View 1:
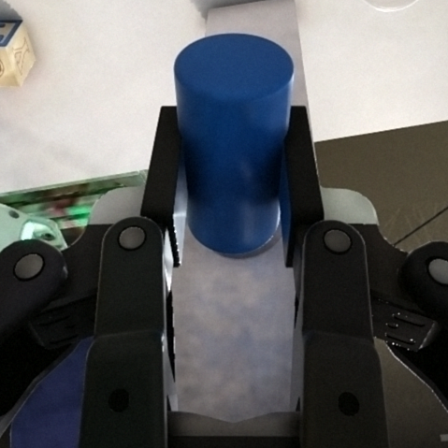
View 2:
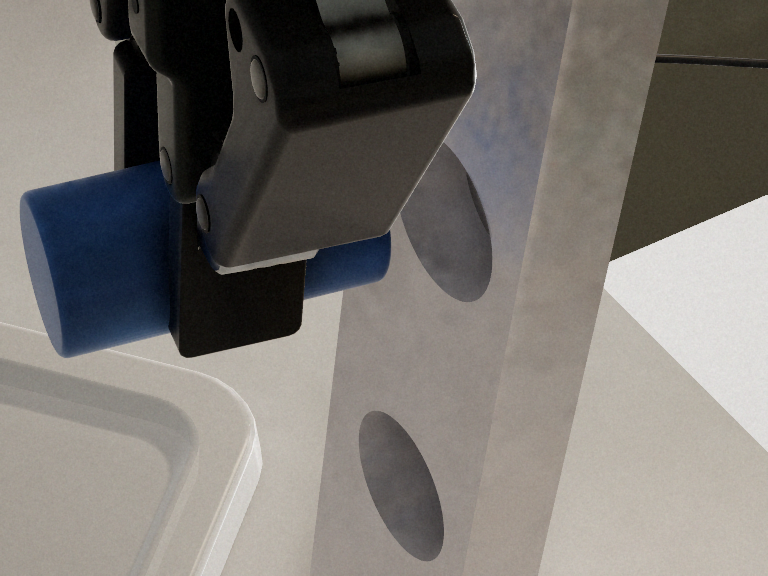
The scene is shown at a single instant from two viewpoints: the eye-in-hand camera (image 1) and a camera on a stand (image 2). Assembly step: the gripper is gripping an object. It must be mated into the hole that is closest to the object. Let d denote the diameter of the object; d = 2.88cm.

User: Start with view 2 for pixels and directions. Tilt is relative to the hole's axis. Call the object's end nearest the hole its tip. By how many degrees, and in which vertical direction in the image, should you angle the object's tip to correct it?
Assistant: 6° up

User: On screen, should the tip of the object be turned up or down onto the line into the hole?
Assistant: up

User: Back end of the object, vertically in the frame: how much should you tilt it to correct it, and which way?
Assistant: 6°, down

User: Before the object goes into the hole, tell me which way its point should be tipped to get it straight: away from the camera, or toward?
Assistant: Away

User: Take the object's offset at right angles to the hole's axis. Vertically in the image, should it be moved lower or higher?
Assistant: Lower

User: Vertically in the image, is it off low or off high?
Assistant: High

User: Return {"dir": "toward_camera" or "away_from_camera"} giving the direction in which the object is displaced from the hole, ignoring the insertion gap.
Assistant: {"dir": "toward_camera"}

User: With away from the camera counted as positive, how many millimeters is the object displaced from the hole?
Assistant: -8.9 mm
